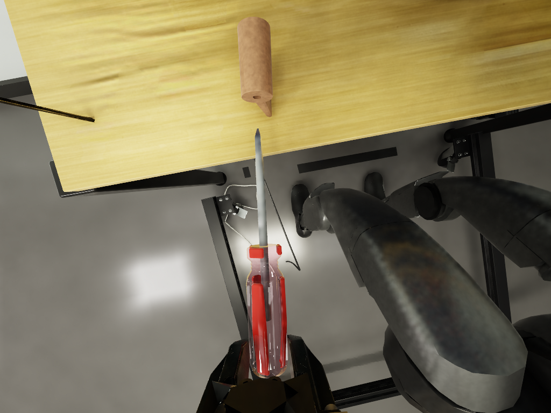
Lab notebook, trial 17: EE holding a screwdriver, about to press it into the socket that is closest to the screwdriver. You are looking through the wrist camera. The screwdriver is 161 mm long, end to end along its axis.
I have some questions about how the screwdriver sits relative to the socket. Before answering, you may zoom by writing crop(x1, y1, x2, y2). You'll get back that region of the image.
crop(210, 90, 320, 200)
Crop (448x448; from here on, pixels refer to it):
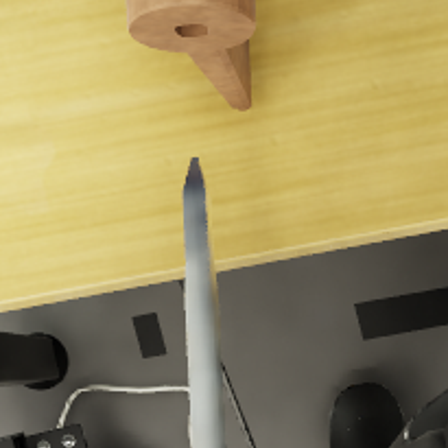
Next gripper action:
Swing the screwdriver's back end 10 degrees farther from the camera, pivoting on its leading end. Move the screwdriver 1 mm right. Then slide it straight in.
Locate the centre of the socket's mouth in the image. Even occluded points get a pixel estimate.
(192, 30)
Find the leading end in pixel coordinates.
(194, 158)
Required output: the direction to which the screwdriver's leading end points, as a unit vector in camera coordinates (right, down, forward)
[-0.05, -1.00, 0.05]
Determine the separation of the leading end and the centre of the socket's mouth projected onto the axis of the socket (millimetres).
21 mm
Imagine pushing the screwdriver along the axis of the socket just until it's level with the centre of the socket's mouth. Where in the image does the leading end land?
(188, 31)
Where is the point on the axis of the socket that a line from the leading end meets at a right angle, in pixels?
(198, 158)
